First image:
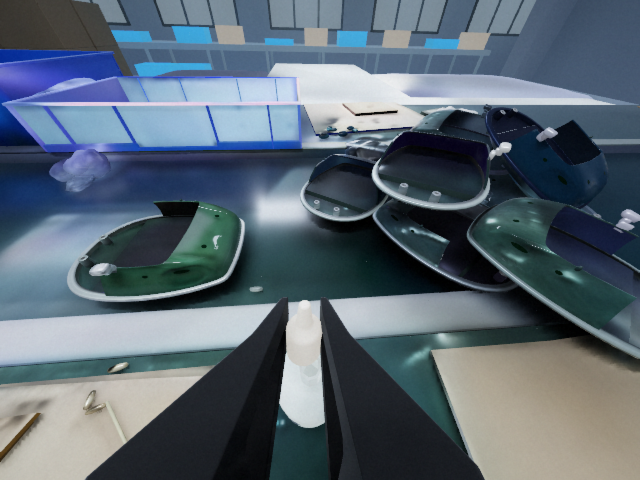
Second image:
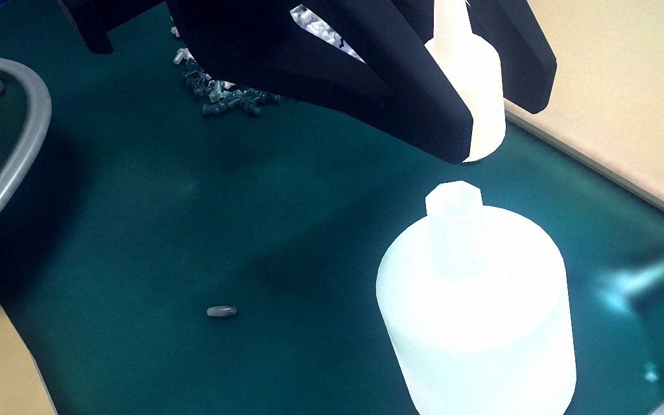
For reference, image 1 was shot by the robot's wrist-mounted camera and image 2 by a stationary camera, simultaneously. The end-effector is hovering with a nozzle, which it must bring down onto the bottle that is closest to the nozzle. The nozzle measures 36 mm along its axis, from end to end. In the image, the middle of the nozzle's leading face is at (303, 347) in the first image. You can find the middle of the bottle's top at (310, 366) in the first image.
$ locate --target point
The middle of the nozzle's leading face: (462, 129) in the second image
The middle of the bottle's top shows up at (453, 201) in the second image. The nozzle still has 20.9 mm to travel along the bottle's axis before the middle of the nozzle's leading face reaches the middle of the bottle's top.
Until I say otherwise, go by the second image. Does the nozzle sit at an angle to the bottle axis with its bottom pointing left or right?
Left

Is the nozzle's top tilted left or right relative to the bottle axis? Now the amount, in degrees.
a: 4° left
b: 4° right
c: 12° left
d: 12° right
b

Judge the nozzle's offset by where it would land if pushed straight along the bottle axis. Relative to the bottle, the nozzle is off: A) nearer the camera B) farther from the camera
A

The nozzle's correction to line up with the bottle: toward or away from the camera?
Away

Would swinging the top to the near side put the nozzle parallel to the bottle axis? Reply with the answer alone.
No

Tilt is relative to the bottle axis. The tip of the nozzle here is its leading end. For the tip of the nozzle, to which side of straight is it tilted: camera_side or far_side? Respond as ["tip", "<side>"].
["tip", "far_side"]

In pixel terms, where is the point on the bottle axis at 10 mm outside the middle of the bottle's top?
(447, 168)

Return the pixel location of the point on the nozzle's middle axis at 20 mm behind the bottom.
(458, 57)

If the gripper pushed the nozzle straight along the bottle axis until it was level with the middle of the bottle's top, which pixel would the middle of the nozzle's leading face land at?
(473, 201)

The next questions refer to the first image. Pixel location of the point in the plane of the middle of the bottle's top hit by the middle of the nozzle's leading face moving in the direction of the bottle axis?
(305, 360)
